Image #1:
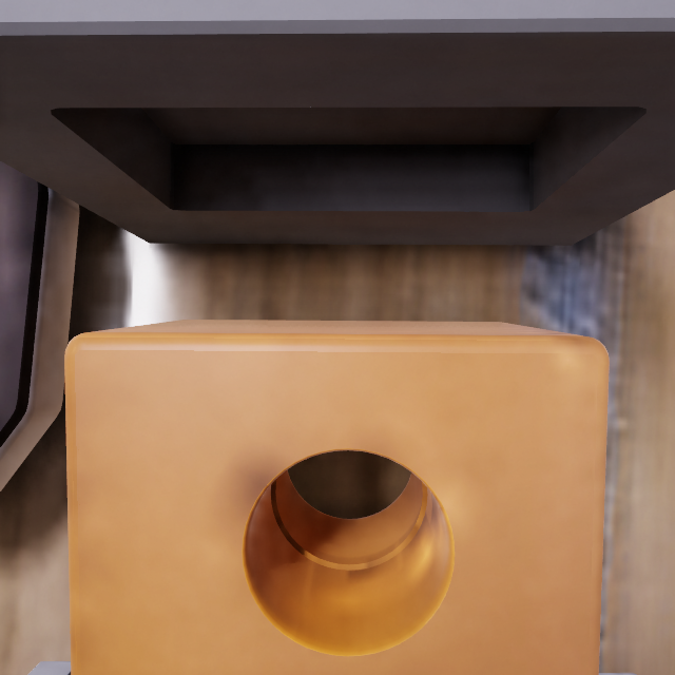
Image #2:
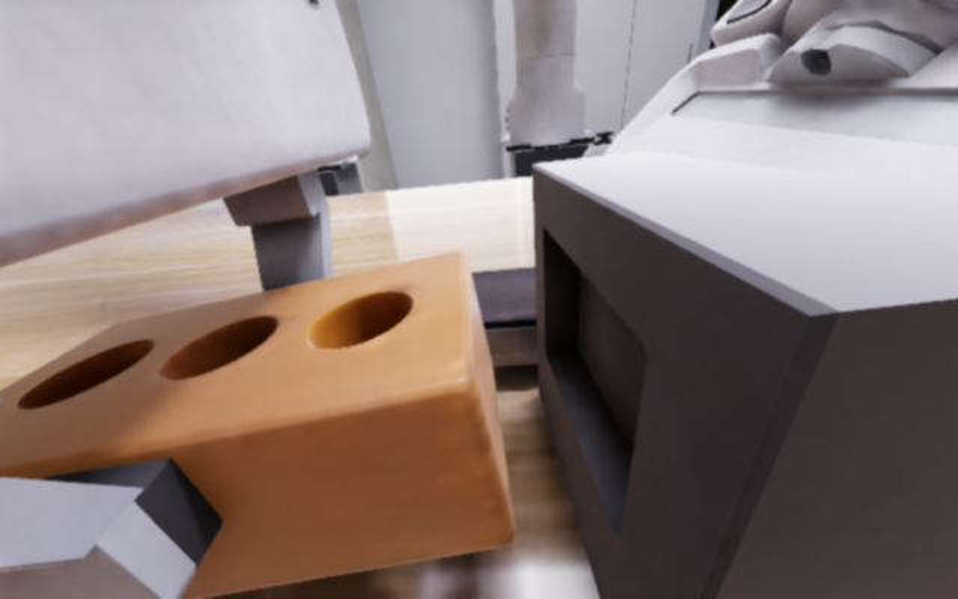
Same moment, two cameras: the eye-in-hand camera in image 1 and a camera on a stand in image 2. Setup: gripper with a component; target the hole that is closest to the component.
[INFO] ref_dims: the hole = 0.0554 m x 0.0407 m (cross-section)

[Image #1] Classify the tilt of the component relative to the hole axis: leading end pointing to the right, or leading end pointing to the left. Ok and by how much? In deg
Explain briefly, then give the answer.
Leading end at (338, 325)
30 mm back along its center line: (336, 560)
If it were straight, that would be at (335, 568)
The difference has a component of 1.0 px to the right
At about 7.96 px/mm, that's 1.0 / 7.96 = 0.1 mm
Its tail end leans asin(0.1 / 30) = 0° that way
Final answer: 0°
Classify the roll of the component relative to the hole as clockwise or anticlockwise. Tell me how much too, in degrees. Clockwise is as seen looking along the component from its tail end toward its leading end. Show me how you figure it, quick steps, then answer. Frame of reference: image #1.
Across its leading end, its midline runs from (129, 324) to (550, 327)
Matched to the hole, that would run from (130, 324) to (551, 327)
So it's rolled about 1° clockwise
Final answer: 1° clockwise
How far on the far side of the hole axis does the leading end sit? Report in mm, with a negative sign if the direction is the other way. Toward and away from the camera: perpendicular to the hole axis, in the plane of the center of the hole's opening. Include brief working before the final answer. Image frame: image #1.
Image #1: leading end at (338, 325), hole at (347, 172)
Image #2: leading end at (486, 367), hole at (572, 352)
Let g be the gap along the axis, d the offset away from image #1's camera, and s the offset to the right in image #1
s ≈ -0.9 mm
In image #1 it looks 18.6 mm out along the axis: 0.96 g + 0.28 d = 18.6
In image #2 it looks 1.1 mm across the axis (down is positive): 0.78 d + 0.63 s = 1.1
Solving: g = 18.8 mm, d = 2.1 mm
Final answer: 2.1
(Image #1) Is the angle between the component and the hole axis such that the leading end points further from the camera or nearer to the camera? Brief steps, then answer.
If it were straight, the component would be seen about 87° from end-on
It's seen about 93° from end-on
Its tail end leans 93 - 87 = 6° further from the camera, so its leading end points nearer to the camera
Final answer: Nearer
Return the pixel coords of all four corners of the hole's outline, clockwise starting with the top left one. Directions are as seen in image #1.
(43, 108), (653, 106), (531, 211), (172, 210)
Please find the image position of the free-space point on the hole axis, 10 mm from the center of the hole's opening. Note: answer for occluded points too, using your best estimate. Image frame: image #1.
(346, 253)
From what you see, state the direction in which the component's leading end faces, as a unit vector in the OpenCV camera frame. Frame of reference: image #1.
[0.01, -1.00, -0.06]
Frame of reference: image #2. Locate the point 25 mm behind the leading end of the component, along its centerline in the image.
(377, 388)
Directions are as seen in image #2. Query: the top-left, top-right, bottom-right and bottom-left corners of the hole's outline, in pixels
(543, 225), (648, 349), (618, 547), (545, 353)
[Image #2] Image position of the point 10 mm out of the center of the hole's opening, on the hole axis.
(526, 357)
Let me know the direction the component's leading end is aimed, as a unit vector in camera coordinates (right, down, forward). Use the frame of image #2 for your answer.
[0.98, -0.20, -0.05]
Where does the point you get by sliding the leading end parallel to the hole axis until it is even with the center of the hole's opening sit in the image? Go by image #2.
(571, 357)
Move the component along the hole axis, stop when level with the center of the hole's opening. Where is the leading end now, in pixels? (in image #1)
(340, 177)
